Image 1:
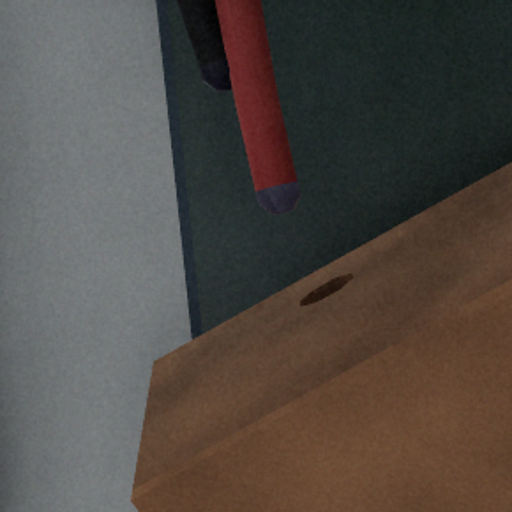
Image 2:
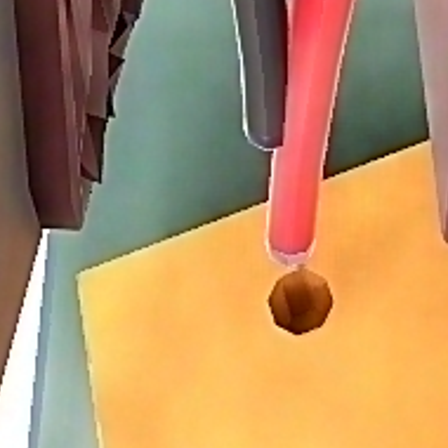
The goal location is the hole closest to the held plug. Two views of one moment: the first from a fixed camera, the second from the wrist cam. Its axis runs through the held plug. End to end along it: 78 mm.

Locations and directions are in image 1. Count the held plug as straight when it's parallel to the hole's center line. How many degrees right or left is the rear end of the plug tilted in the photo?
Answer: 15° right.
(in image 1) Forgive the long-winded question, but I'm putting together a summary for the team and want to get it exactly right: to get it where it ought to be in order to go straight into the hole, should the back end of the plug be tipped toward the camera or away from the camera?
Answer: Toward
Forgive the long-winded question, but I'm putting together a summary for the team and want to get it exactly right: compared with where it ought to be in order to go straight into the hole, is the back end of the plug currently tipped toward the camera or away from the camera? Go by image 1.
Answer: Away
